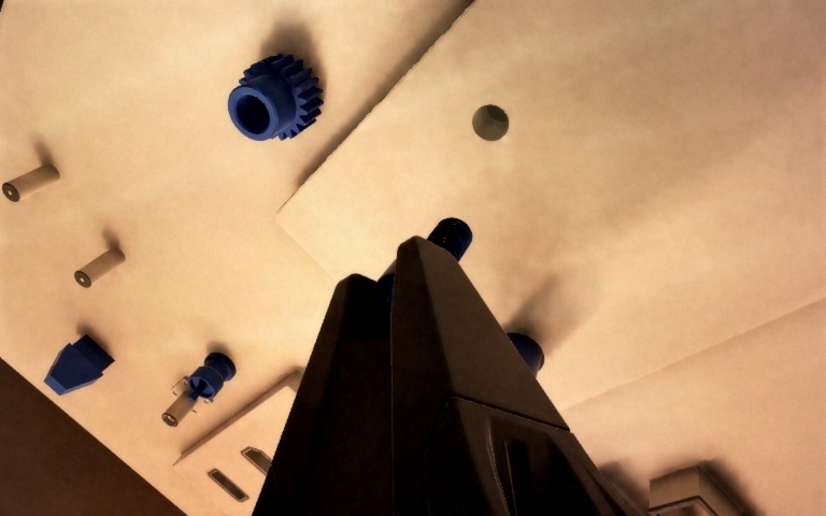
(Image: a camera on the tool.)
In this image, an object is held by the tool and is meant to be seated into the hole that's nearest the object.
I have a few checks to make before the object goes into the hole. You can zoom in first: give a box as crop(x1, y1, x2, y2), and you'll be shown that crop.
crop(330, 60, 590, 320)
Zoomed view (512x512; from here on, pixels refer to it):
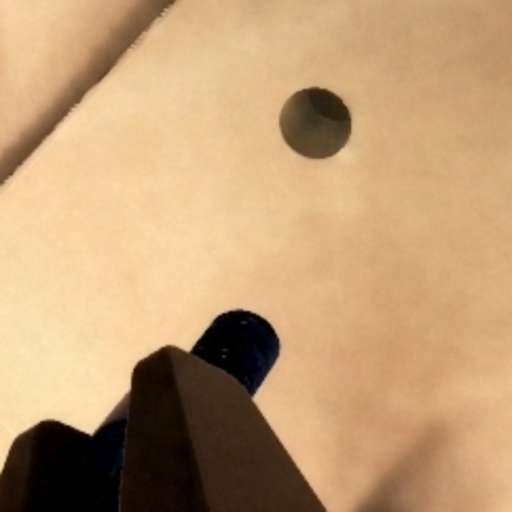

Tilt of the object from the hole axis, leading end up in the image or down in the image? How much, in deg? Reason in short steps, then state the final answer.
Leading end at (244, 341)
10 mm back along its center line: (213, 385)
If it were straight, that would be at (217, 388)
The difference has a component of 1.9 px up in the image
At about 8.18 px/mm, that's 1.9 / 8.18 = 0.2 mm
Its back end leans asin(0.2 / 10) = 1° that way, so its leading end points down in the image
Answer: 1° down

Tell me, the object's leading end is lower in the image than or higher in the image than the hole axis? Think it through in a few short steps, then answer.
Leading end at (244, 341), hole at (315, 123)
Gap along the axis ≈ 31.5 mm
Pushed straight in, it lands at (313, 225)
Its miss has a component of 101.5 px down in the image
Scale that way ≈ 7.37 px/mm
Offset = 101.5 / 7.37 = 13.8 mm
Answer: Lower

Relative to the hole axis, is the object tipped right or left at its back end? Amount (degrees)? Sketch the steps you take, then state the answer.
Leading end at (244, 341)
10 mm back along its center line: (213, 385)
If it were straight, that would be at (217, 388)
The difference has a component of 4.3 px left
At about 9.46 px/mm, that's 4.3 / 9.46 = 0.5 mm
Its back end leans asin(0.5 / 10) = 3° that way, so its leading end points right
Answer: 3° left

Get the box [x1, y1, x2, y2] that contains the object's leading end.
[209, 307, 281, 373]

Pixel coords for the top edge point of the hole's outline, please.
(317, 88)

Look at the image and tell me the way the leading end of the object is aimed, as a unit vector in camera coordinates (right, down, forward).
[0.38, -0.48, 0.79]

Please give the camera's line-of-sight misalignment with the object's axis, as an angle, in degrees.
34
